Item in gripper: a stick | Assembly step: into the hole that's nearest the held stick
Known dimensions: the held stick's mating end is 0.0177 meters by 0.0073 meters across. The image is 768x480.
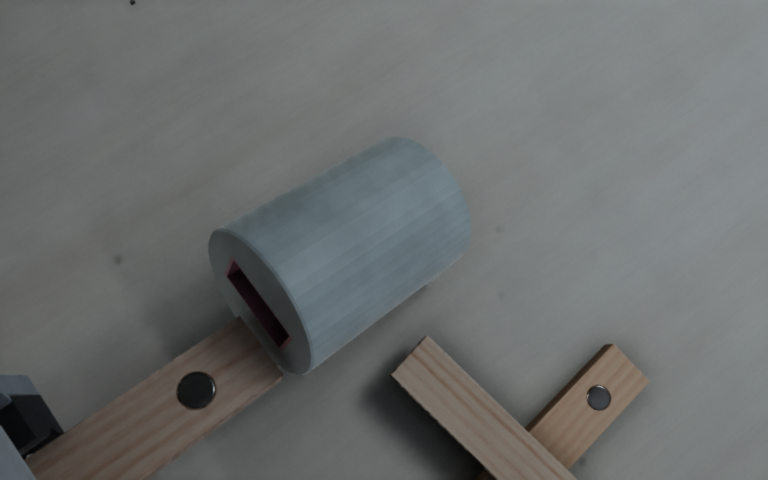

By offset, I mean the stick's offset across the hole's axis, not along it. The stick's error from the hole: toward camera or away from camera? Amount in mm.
Away from camera, 9 mm.
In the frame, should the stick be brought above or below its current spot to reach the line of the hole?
Above
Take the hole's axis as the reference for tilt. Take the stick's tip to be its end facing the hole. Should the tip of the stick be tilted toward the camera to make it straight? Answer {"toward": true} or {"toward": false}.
{"toward": false}
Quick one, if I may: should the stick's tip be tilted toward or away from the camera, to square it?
Away
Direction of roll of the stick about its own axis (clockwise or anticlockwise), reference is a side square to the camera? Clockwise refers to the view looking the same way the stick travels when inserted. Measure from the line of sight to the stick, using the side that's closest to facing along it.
Anticlockwise
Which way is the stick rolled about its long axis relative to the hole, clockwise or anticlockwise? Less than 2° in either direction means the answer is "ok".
Anticlockwise
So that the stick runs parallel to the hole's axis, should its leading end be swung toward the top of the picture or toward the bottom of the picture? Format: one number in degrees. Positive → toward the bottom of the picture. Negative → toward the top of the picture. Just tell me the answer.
+1
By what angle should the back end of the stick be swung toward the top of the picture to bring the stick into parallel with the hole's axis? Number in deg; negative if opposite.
+1
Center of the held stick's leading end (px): [260, 348]
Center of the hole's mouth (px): [257, 304]
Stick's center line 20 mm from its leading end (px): [186, 401]
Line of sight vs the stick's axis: 80°
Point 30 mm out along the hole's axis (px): [135, 383]
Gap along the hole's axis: 2 mm
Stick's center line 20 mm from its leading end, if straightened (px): [187, 399]
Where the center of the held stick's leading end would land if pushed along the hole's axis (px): [267, 343]
